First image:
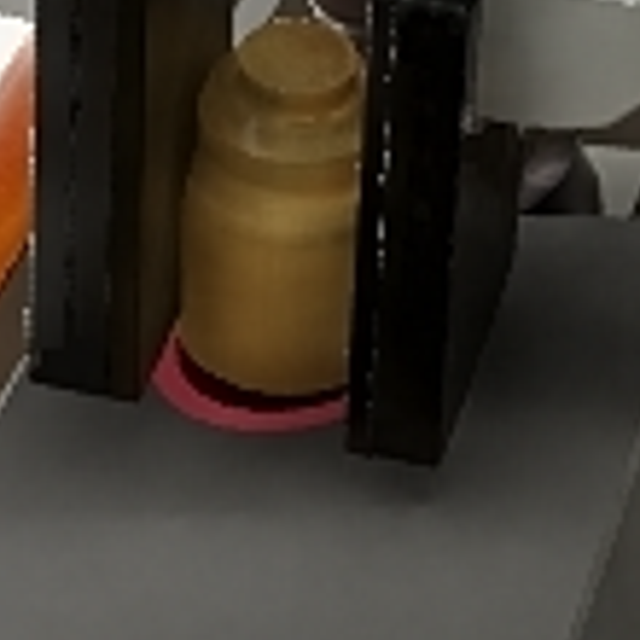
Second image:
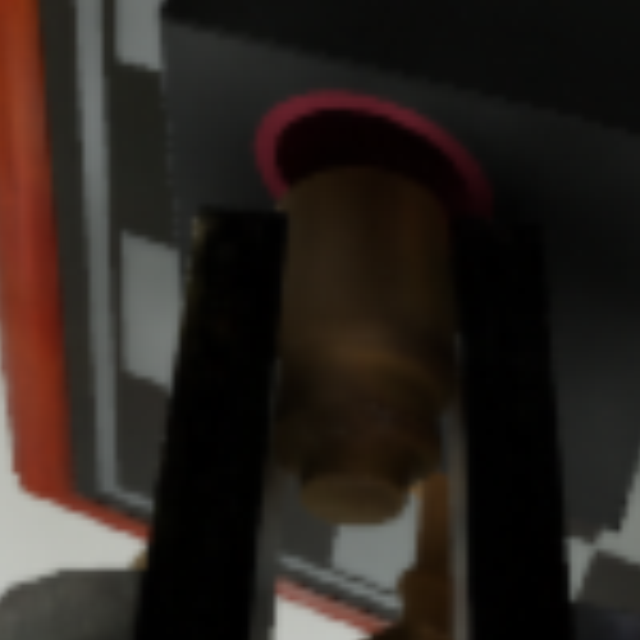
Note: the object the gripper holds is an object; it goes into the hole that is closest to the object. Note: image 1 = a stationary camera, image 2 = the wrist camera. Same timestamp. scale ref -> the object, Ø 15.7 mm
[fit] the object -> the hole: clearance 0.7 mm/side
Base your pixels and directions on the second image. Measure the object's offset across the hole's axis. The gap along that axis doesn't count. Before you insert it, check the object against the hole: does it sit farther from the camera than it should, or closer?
Farther
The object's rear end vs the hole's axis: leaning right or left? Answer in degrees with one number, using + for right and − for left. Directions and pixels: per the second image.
14
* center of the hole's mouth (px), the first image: x=300, y=330
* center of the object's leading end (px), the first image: x=283, y=328
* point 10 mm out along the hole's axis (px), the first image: x=271, y=212
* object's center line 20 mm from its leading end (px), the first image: x=295, y=95
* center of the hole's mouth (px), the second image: x=370, y=180
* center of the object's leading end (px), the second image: x=361, y=216
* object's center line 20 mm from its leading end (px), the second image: x=354, y=454
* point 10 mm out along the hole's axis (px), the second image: x=336, y=281
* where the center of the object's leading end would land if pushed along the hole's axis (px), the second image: x=368, y=197
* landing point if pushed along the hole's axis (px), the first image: x=289, y=351
